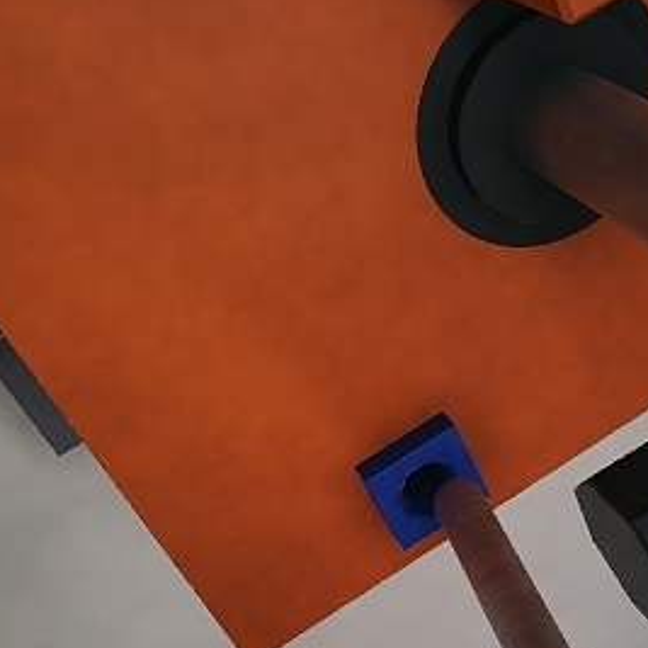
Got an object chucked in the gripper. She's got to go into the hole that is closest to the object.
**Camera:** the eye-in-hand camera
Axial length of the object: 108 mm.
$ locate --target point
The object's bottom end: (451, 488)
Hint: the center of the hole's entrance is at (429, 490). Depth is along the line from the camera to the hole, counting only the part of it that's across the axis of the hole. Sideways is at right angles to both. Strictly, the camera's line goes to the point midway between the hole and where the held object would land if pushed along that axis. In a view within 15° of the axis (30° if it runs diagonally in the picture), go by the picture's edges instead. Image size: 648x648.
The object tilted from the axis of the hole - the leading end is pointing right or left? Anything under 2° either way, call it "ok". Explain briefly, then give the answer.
Leading end at (451, 488)
30 mm back along its center line: (517, 613)
If it were straight, that would be at (544, 603)
The difference has a component of 27.6 px left
At about 7.28 px/mm, that's 27.6 / 7.28 = 3.8 mm
Its tail end leans asin(3.8 / 30) = 7° that way, so its leading end points right
Answer: Right

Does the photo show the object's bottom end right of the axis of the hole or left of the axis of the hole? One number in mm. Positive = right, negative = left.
2.9

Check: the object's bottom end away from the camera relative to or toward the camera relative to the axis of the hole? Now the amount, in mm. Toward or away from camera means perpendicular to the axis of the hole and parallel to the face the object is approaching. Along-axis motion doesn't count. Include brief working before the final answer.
Leading end at (451, 488), hole at (429, 490)
Gap along the axis ≈ 3.2 mm
Pushed straight in, it lands at (443, 478)
Its miss has a component of 1.0 px toward the camera
Scale that way ≈ 4.71 px/mm
Offset = 1.0 / 4.71 = 0.2 mm
Answer: 0.2 mm toward
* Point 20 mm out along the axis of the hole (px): (485, 562)
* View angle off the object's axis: 40°
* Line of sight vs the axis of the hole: 42°
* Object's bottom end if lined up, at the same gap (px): (438, 500)
